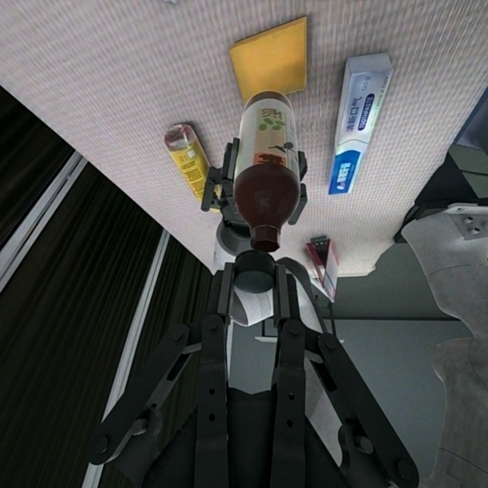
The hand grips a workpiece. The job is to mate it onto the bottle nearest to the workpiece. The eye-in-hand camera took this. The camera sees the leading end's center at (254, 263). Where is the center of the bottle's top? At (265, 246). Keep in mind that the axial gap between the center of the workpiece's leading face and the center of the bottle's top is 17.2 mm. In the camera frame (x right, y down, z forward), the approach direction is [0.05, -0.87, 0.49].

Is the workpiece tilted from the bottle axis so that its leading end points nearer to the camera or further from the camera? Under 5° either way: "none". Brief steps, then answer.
If it were straight, the workpiece would be seen about 66° from end-on
It's seen about 51° from end-on
Its rear end leans 66 - 51 = 15° nearer to the camera, so its leading end points further from the camera
Answer: further
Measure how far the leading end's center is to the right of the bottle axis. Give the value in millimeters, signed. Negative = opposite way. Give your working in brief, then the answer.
Leading end at (254, 263), bottle at (265, 246)
Gap along the axis ≈ 17.2 mm
Pushed straight on, it lands at (255, 242)
Its miss has a component of 9.9 px to the left
Scale that way ≈ 1.27 px/mm
Offset = 9.9 / 1.27 = 7.8 mm
Answer: -7.8
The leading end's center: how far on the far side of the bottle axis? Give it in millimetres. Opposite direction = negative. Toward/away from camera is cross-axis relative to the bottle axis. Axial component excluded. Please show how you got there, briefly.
Leading end at (254, 263), bottle at (265, 246)
Gap along the axis ≈ 17.2 mm
Pushed straight on, it lands at (255, 242)
Its miss has a component of 3.7 px nearer to the camera
Scale that way ≈ 0.61 px/mm
Offset = 3.7 / 0.61 = 6.1 mm
Answer: -6.1
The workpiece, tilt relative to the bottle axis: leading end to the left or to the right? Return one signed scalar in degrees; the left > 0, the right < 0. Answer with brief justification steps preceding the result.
Leading end at (254, 263)
10 mm back along its center line: (254, 274)
If it were straight, that would be at (254, 275)
The difference has a component of 0.0 px to the left
At about 1.41 px/mm, that's 0.0 / 1.41 = 0.0 mm
Its rear end leans asin(0.0 / 10) = 0° that way
Answer: 0
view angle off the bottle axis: 61°
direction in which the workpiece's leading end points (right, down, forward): [0.07, -0.72, 0.69]
